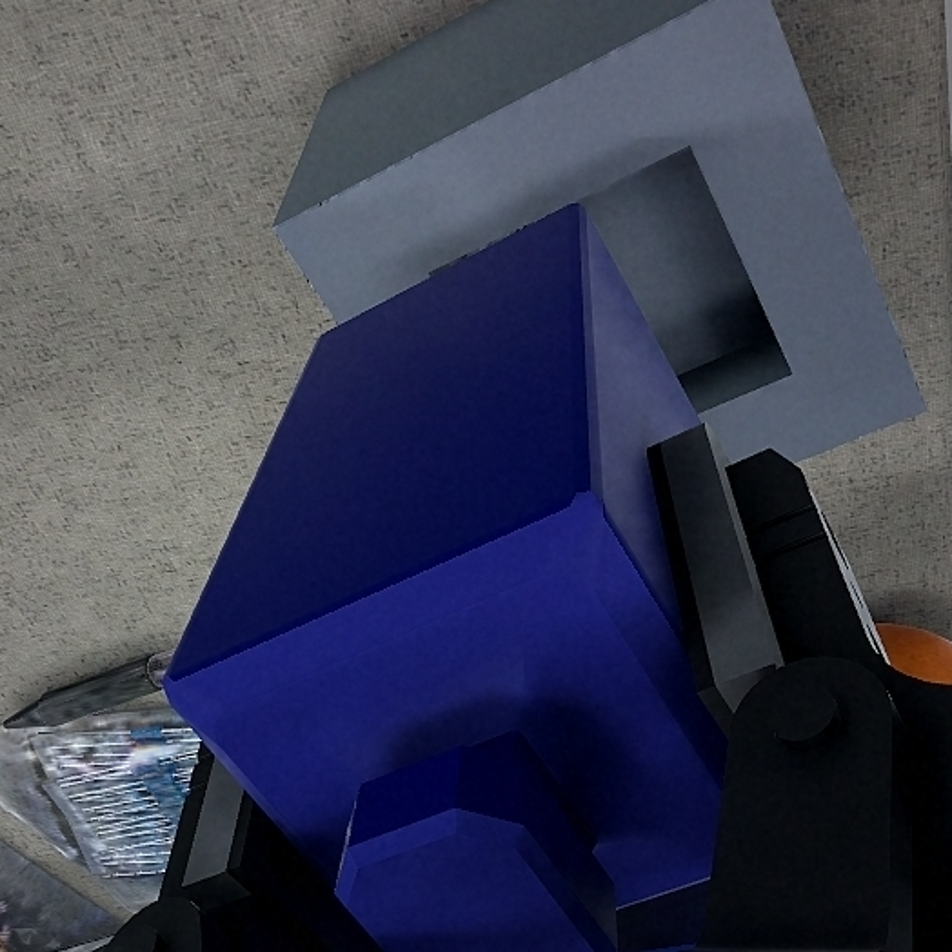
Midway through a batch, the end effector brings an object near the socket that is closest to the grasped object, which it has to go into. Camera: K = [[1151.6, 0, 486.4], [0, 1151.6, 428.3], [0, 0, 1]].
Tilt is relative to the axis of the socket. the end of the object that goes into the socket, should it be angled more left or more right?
left
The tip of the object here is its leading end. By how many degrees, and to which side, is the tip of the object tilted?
2° to the right
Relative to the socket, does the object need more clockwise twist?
Yes.
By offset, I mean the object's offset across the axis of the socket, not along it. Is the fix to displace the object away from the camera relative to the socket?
Yes
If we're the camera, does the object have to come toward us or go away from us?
away from us
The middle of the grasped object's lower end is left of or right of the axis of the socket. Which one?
Left
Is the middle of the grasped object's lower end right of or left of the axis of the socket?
Left
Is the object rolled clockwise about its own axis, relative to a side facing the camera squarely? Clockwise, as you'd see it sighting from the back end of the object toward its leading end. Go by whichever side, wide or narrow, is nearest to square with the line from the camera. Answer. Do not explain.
No
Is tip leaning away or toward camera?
away
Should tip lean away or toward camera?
toward
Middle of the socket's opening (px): x=615, y=324
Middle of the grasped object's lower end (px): x=517, y=391
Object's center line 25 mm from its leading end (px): x=510, y=476
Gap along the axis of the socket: 34 mm
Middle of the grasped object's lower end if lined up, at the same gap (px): x=632, y=431
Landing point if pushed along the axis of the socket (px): x=515, y=288
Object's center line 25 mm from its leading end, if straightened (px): x=518, y=490
